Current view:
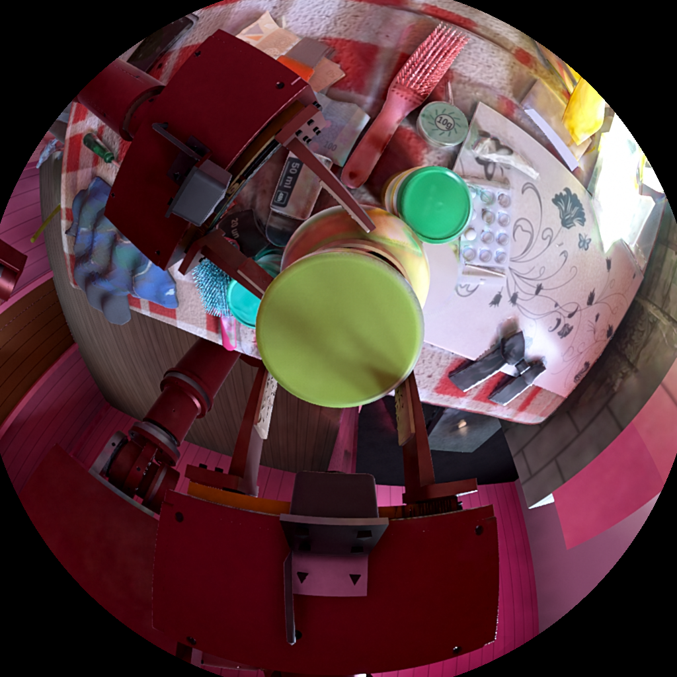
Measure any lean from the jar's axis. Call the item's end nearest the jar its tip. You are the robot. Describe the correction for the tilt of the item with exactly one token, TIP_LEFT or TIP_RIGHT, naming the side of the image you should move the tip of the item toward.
TIP_RIGHT
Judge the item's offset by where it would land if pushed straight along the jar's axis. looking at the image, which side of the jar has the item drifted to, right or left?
left
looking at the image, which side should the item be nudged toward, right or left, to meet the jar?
right
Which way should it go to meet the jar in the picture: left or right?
Right
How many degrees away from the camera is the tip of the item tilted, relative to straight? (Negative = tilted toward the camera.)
10°
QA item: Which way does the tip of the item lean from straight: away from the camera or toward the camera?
The tip leans 10° away from the camera.
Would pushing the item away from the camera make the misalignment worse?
Yes
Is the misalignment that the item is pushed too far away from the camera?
Yes
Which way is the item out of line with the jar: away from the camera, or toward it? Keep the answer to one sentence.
It is out of line away from the camera.
